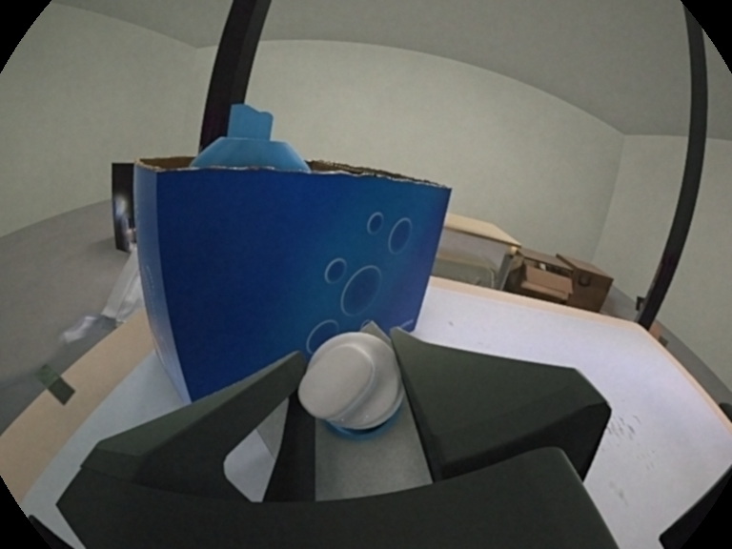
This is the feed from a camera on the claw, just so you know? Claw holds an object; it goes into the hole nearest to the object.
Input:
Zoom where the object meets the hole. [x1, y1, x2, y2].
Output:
[300, 290, 470, 460]
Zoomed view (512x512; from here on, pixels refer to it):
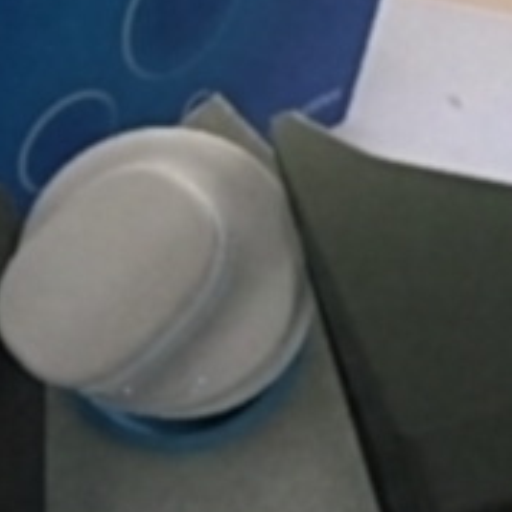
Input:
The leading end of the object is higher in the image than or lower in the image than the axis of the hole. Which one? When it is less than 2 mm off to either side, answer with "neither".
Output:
neither
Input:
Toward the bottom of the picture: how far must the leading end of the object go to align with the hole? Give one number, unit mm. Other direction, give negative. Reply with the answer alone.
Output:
+0.6
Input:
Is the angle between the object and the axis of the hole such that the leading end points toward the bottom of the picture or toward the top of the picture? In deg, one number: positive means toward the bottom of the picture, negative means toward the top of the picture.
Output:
-2
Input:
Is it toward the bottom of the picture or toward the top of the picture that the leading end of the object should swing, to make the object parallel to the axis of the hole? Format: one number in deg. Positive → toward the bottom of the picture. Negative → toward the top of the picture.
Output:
+2
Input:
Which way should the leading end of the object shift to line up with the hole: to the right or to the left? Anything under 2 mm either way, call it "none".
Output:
left
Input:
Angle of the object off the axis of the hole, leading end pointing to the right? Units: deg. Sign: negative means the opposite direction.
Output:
0
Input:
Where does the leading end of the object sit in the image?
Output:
(180, 285)
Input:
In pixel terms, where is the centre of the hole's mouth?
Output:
(172, 321)
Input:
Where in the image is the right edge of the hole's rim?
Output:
(290, 316)
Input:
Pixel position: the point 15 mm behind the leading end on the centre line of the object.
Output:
(150, 262)
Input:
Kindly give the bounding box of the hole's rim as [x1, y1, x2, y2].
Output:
[62, 212, 290, 434]
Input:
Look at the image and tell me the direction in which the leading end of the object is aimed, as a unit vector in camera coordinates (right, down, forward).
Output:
[0.19, 0.52, 0.83]
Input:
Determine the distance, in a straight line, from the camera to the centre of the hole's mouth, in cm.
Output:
13.6 cm
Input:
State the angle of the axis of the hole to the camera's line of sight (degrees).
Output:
16
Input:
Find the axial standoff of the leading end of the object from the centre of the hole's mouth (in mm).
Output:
24.8
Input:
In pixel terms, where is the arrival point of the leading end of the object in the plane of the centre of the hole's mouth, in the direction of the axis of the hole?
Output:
(215, 316)
